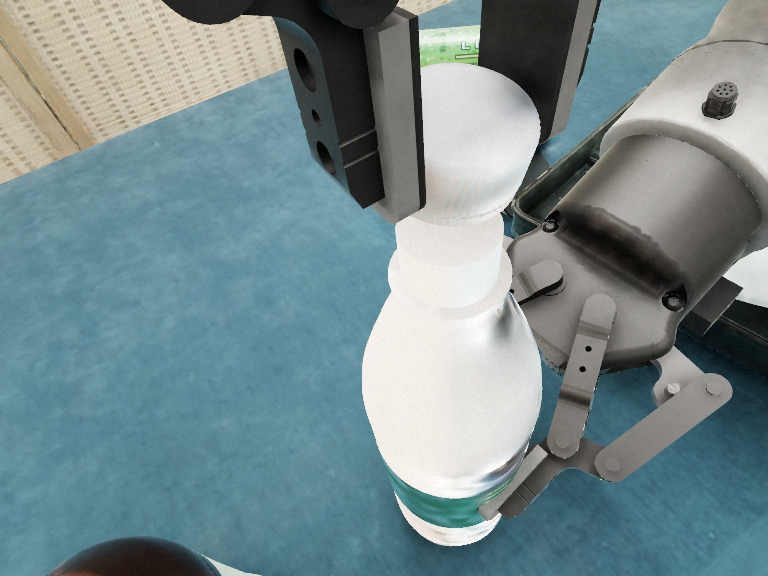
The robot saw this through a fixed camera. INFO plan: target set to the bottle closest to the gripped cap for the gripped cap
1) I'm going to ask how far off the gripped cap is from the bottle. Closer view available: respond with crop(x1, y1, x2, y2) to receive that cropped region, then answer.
crop(320, 0, 600, 280)
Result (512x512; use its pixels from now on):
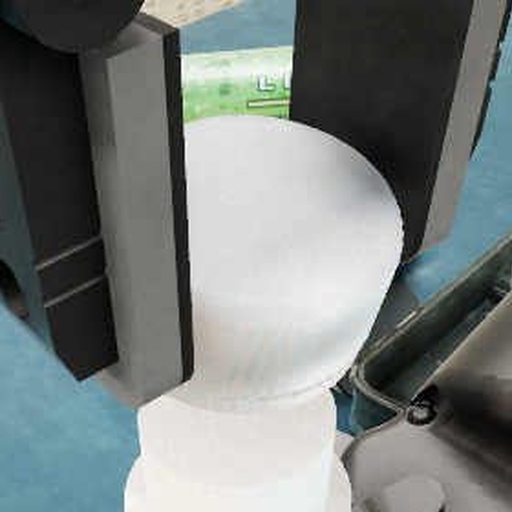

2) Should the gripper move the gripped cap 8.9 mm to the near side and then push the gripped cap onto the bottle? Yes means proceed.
No. Tilt the gripped cap's tail end 8 degrees left and 8 degrees to the far side, pivoting on its leading end. Then make that move, and slide it straight on.
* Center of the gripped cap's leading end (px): [233, 313]
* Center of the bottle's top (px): [235, 412]
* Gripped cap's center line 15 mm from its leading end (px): [252, 218]
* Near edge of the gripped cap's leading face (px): [230, 416]
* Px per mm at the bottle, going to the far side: 5.6
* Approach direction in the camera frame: [0.11, 0.61, 0.79]
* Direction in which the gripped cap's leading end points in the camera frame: [-0.02, 0.49, 0.87]
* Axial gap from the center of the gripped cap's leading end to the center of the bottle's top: 8.6 mm
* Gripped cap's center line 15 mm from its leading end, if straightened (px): [233, 206]
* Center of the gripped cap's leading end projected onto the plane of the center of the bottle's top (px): [233, 365]
